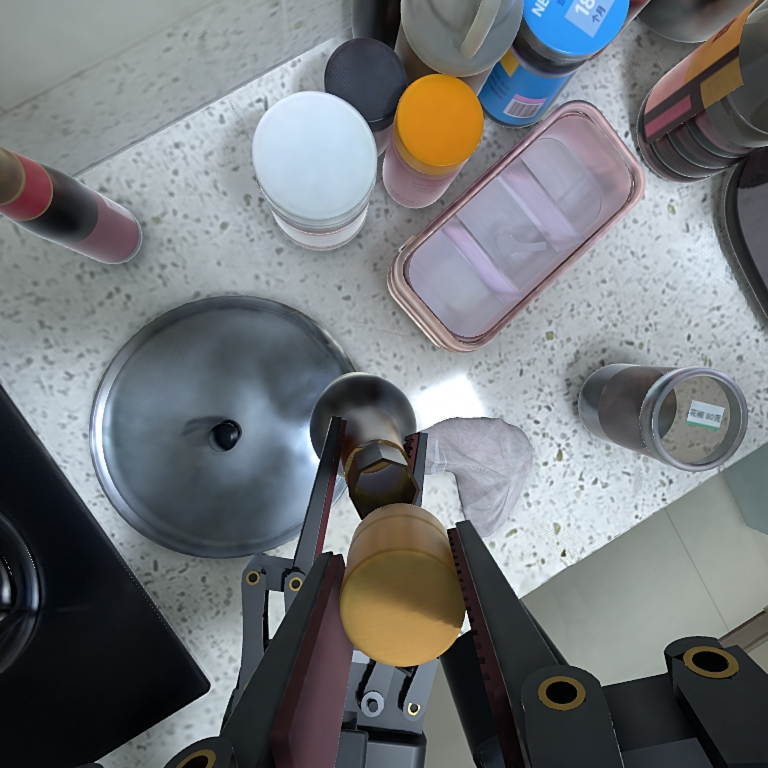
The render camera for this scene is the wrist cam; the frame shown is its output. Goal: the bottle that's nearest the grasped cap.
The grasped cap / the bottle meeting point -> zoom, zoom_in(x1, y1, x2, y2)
zoom_in(210, 440, 480, 710)
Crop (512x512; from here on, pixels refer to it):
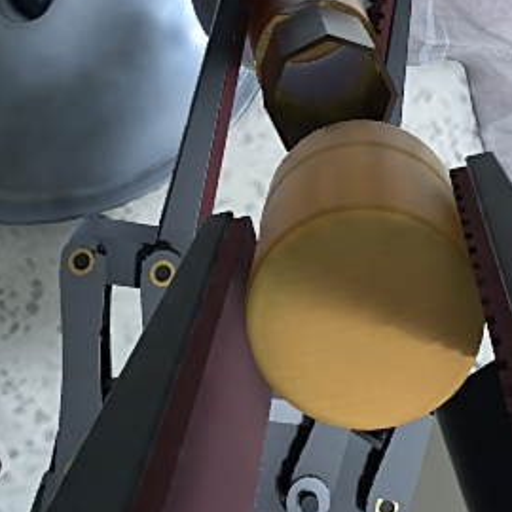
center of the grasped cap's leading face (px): (361, 209)
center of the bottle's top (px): (331, 99)
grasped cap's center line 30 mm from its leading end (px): (364, 314)
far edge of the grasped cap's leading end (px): (389, 294)
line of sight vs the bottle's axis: 19°
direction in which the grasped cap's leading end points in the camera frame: [0.02, -0.14, 0.99]
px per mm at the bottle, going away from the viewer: 4.6
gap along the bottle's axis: 33.1 mm
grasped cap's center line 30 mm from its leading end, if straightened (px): (391, 302)
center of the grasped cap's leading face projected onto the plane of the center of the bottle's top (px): (339, 142)

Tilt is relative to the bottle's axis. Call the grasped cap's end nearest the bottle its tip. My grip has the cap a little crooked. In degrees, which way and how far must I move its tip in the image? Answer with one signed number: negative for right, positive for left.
8°

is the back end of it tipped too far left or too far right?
left

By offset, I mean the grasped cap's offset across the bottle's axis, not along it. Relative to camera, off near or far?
Far

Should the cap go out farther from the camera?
No
